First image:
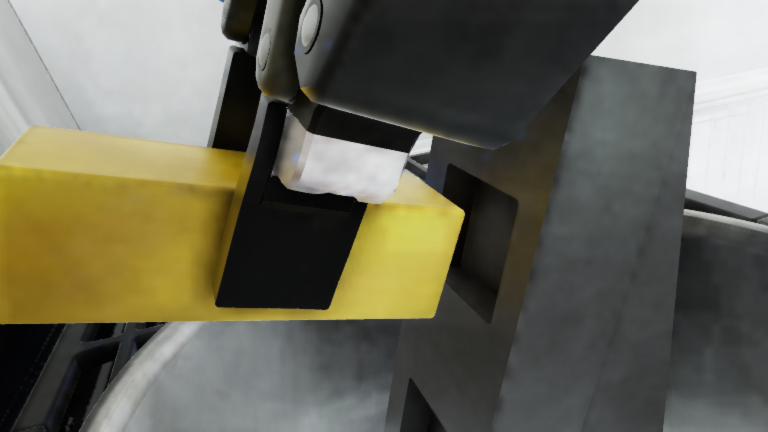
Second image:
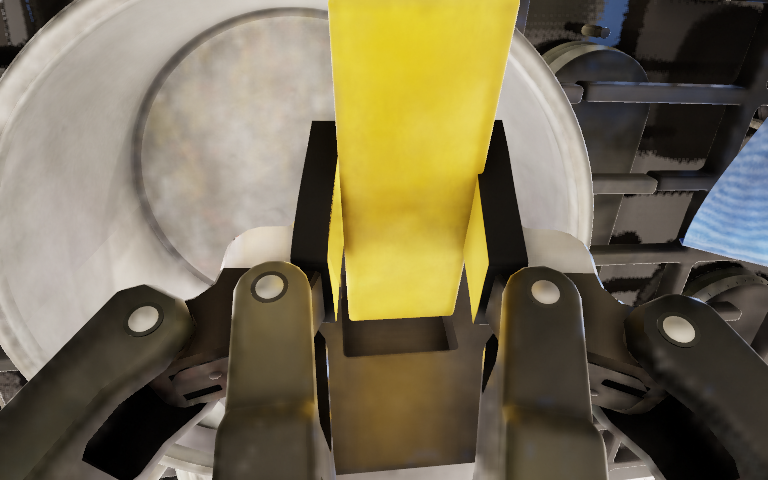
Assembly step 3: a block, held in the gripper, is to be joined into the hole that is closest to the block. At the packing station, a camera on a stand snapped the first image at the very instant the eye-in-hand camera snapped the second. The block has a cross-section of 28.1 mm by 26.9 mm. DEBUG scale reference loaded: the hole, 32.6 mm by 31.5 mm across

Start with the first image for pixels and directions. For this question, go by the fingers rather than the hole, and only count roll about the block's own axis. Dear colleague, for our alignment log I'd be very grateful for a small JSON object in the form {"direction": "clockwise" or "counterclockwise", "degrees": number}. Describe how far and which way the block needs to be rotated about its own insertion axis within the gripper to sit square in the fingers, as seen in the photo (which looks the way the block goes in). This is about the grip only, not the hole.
{"direction": "clockwise", "degrees": 6}
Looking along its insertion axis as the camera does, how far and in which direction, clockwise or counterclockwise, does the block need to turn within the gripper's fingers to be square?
It needs to turn 6° clockwise in the fingers.
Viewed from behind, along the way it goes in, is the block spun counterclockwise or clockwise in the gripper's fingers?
counterclockwise
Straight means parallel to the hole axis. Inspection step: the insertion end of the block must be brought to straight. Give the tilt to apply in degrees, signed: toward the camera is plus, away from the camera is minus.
3°
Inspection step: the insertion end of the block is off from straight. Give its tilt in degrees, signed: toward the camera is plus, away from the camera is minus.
-3°
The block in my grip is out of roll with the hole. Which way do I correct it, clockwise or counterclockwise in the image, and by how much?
Counterclockwise, by 2°.
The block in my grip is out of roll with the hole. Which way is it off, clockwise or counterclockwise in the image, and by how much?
Clockwise, by 2°.
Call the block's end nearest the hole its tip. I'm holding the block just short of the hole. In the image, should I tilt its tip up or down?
Up
